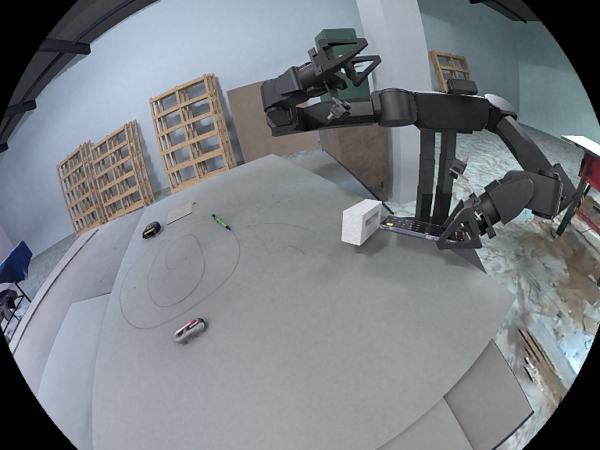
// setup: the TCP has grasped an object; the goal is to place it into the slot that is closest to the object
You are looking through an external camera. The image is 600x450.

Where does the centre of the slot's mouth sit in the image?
(372, 219)
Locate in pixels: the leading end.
(383, 221)
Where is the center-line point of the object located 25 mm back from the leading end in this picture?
(395, 223)
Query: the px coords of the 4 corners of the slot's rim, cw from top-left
(365, 221), (378, 210), (378, 217), (364, 228)
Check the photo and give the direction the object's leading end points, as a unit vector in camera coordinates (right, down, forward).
[-0.79, -0.20, 0.57]
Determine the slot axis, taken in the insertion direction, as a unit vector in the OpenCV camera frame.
[-0.80, -0.20, 0.57]
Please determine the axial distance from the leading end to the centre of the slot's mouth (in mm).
22.7
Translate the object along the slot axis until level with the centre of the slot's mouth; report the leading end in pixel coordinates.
(373, 219)
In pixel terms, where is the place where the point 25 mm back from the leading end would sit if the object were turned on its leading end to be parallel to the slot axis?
(395, 223)
